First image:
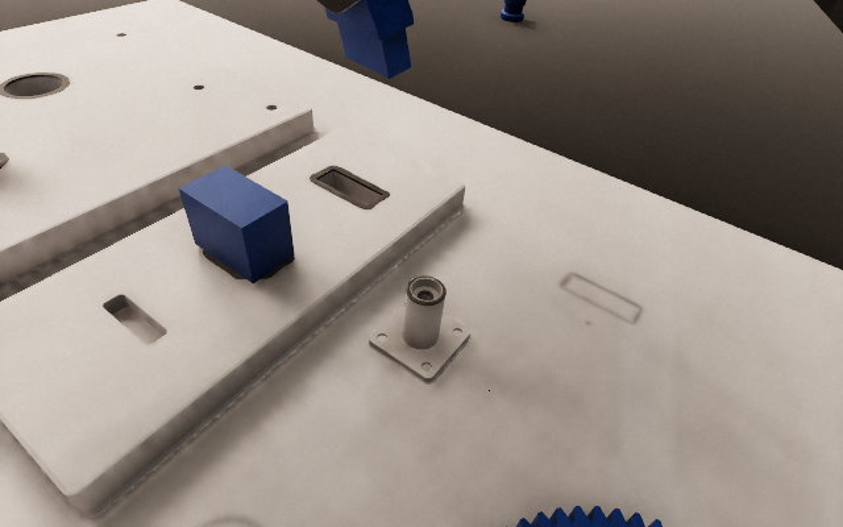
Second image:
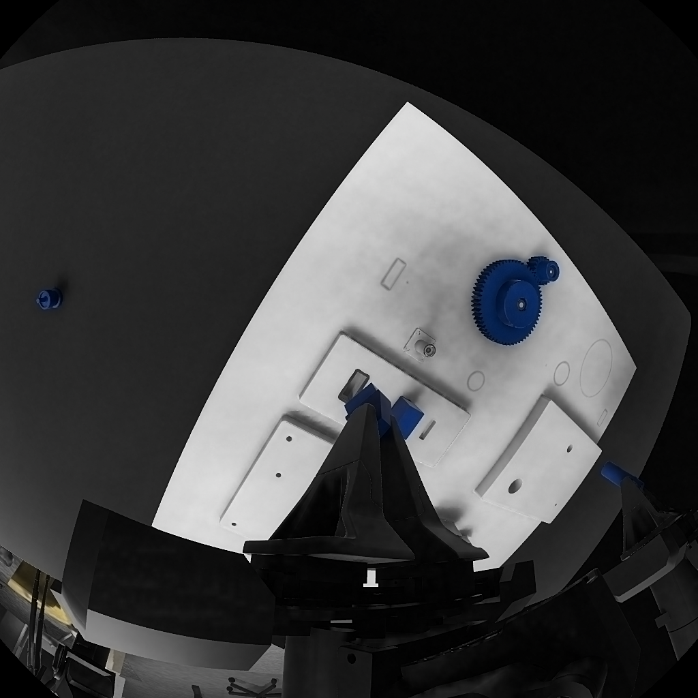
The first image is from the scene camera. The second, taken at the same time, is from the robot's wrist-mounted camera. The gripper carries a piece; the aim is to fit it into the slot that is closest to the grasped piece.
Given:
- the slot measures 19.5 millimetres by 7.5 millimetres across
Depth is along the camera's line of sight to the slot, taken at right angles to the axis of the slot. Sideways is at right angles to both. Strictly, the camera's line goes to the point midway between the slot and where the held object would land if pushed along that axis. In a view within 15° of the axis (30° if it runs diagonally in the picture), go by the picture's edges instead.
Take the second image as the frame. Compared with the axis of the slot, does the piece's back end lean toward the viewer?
No

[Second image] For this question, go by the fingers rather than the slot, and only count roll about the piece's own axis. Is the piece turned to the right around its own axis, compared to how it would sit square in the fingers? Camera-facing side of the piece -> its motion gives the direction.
Yes

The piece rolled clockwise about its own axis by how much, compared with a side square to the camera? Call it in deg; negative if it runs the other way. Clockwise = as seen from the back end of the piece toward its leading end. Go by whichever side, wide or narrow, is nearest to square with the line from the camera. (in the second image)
-15

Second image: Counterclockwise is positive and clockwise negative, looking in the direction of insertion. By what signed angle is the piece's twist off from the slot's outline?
-15°

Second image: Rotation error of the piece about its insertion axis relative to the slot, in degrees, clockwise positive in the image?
+15

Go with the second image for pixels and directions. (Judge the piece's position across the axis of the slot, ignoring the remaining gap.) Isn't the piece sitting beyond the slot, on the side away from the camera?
No

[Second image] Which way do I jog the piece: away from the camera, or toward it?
away
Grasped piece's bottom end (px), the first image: (377, 61)
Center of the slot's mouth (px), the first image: (349, 186)
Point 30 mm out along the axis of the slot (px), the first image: (347, 84)
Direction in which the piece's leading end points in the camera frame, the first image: [0.13, 0.67, 0.73]
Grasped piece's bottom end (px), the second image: (361, 397)
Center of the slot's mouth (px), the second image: (353, 387)
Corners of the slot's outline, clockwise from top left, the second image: (357, 371), (367, 377), (350, 402), (340, 397)
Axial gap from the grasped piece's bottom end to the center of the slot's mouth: 35.1 mm
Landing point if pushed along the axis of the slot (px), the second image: (348, 376)
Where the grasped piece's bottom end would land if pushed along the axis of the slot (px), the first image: (374, 182)
